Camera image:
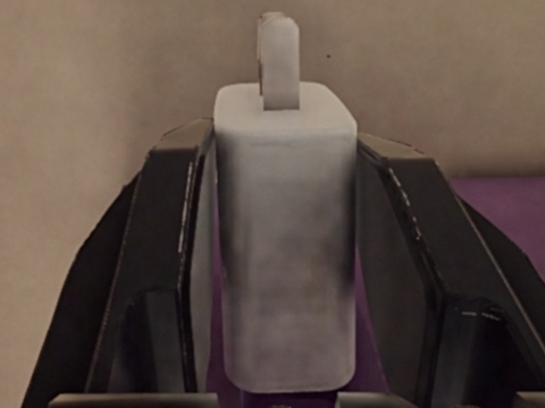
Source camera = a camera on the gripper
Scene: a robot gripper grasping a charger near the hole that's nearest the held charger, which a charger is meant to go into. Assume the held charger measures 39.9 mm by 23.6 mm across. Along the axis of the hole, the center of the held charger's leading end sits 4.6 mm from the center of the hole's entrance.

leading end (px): (282, 322)
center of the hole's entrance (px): (304, 342)
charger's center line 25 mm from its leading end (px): (280, 203)
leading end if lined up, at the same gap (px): (305, 322)
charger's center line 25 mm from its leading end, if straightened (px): (282, 207)
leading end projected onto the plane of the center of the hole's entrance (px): (282, 341)

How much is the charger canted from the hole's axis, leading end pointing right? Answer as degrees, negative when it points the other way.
+1

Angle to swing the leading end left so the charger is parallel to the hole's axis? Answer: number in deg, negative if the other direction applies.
+1

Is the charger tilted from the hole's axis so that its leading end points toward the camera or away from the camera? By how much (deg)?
toward, 4°

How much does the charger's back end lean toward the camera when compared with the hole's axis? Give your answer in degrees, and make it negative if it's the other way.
-4

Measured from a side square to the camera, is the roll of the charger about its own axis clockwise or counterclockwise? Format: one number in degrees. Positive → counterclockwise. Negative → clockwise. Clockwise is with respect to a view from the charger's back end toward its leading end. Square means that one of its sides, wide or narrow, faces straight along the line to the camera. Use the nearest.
+5

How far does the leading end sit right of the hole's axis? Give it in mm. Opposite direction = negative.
-4.5

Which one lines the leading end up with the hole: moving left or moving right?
right

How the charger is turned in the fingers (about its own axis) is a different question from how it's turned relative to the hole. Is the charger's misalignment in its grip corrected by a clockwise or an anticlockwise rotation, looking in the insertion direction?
Clockwise

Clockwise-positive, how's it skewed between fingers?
-2°
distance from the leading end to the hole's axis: 4.5 mm
